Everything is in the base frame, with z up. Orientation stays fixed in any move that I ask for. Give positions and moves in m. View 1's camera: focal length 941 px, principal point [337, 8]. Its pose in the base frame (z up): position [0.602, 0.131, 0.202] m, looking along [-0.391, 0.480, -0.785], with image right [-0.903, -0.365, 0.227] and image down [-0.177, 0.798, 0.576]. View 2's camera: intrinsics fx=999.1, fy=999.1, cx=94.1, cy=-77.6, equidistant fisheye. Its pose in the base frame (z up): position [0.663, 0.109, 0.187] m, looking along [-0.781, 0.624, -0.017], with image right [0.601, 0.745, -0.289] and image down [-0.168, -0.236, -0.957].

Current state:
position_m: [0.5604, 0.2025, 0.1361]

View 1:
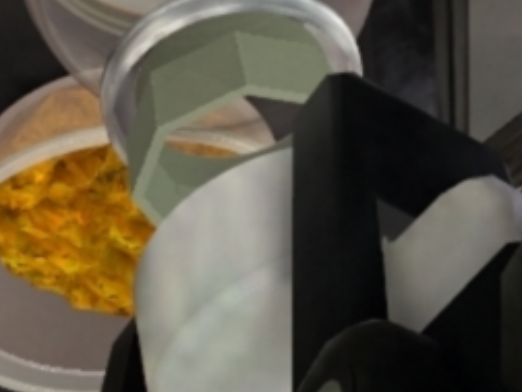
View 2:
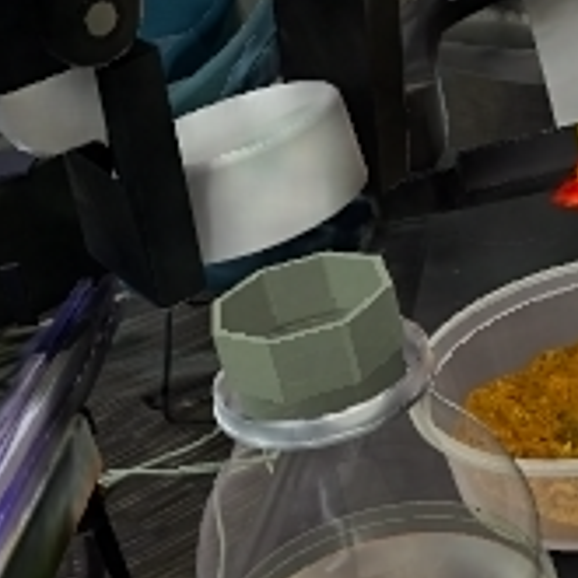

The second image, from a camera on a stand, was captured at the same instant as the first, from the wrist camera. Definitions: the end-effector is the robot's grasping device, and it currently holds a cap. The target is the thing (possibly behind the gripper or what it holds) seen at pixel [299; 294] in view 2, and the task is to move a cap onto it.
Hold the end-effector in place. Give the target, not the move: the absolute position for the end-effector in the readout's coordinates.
[0.5604, 0.2025, 0.1361]
